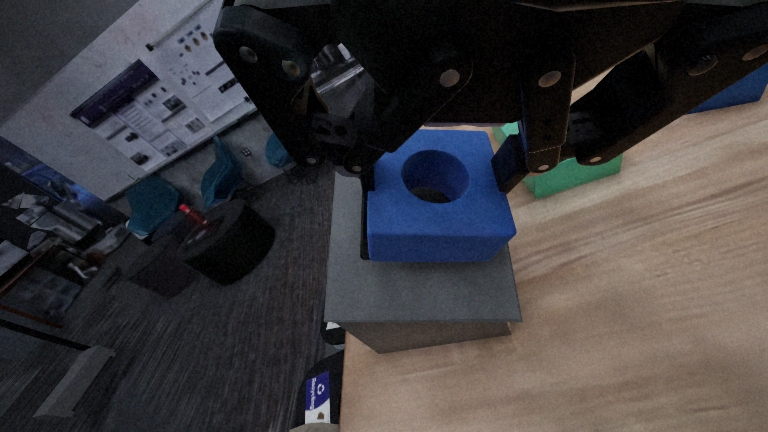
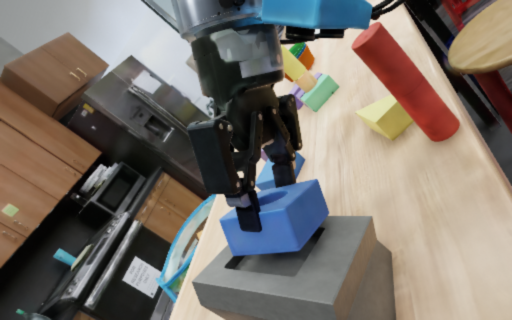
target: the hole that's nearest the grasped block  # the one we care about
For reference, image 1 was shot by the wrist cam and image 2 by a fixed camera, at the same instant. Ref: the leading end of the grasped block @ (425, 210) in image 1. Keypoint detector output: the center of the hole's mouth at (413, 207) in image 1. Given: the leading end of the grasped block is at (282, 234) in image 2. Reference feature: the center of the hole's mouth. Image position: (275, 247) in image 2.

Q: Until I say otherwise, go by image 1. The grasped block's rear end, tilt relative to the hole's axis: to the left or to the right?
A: Right
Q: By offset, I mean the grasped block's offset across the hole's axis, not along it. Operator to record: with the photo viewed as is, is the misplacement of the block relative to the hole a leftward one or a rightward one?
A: Rightward
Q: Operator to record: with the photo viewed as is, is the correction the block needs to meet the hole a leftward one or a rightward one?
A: Leftward
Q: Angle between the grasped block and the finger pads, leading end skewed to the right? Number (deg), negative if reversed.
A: 0
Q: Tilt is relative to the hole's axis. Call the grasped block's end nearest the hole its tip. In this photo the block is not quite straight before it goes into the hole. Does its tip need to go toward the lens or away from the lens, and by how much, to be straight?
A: Away from the lens, 9°
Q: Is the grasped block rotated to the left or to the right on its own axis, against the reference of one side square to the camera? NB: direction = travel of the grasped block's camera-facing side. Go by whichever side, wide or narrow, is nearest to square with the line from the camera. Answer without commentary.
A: Right
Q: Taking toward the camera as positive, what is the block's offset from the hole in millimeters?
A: 5.2 mm
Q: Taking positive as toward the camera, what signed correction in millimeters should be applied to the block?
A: -5.2 mm
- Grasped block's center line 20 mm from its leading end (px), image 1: (429, 193)
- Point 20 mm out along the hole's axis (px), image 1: (414, 195)
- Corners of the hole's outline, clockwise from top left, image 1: (362, 165), (460, 161), (473, 258), (359, 260)
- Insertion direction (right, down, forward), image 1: [0.07, 0.37, 0.92]
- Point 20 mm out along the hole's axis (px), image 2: (270, 229)
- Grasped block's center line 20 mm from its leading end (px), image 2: (275, 215)
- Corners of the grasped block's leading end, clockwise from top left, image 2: (230, 257), (269, 221), (331, 212), (299, 251)
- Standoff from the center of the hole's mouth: 10.1 mm
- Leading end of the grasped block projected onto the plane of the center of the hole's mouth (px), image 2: (284, 243)
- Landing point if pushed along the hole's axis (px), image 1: (424, 215)
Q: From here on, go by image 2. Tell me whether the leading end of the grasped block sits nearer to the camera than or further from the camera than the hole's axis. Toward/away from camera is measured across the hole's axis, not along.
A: Further
